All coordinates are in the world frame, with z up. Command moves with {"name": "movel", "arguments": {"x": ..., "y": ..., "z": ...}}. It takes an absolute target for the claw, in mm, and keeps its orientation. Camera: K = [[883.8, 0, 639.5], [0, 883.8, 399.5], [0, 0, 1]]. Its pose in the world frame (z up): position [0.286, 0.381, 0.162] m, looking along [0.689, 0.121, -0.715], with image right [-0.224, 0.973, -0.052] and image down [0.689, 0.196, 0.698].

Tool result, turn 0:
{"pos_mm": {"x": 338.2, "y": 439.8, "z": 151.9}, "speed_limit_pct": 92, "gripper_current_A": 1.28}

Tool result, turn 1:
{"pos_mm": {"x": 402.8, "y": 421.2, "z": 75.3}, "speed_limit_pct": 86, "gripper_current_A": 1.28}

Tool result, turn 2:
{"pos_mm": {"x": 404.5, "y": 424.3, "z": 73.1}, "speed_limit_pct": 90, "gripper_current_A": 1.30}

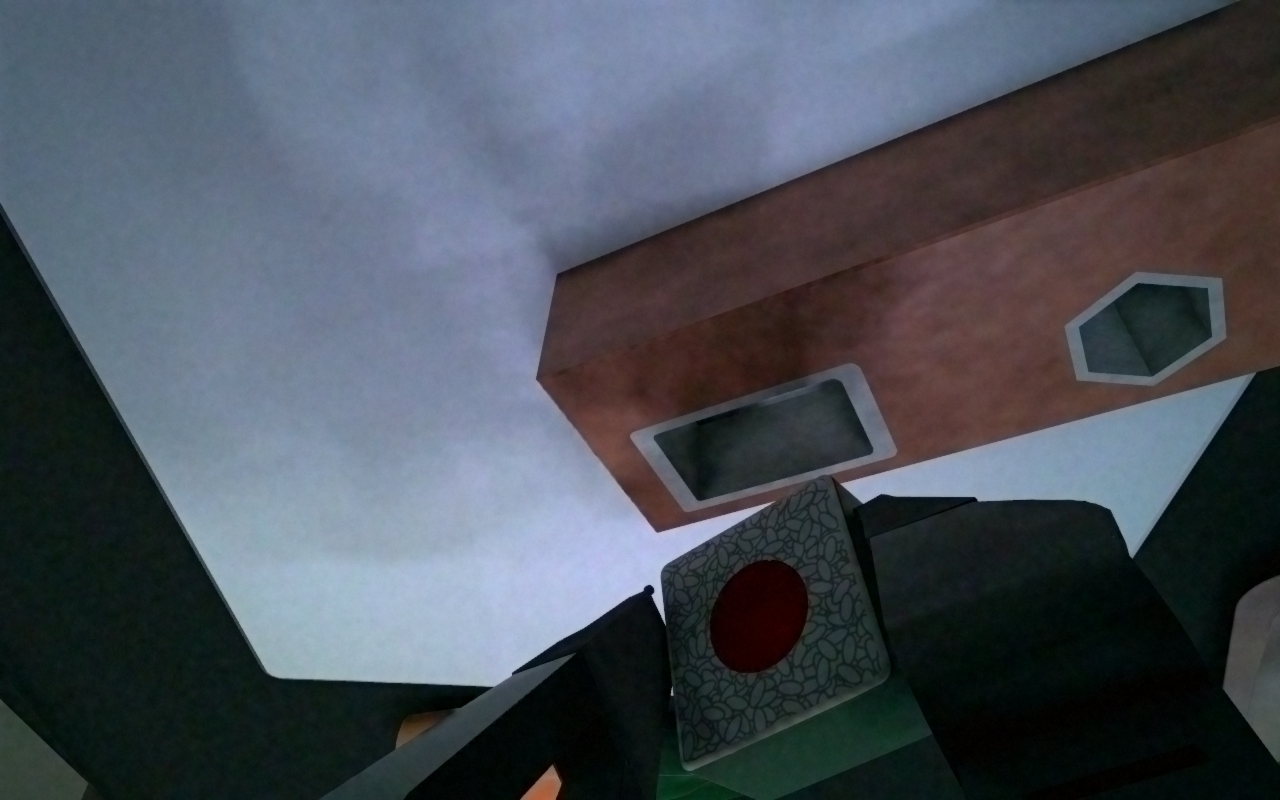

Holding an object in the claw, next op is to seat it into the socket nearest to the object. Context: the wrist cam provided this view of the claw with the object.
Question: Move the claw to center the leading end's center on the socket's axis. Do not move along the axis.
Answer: {"name": "movel", "arguments": {"x": 404.6, "y": 424.2, "z": 73.1}}
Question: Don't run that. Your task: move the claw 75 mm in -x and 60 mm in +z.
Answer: {"name": "movel", "arguments": {"x": 329.5, "y": 424.3, "z": 133.1}}
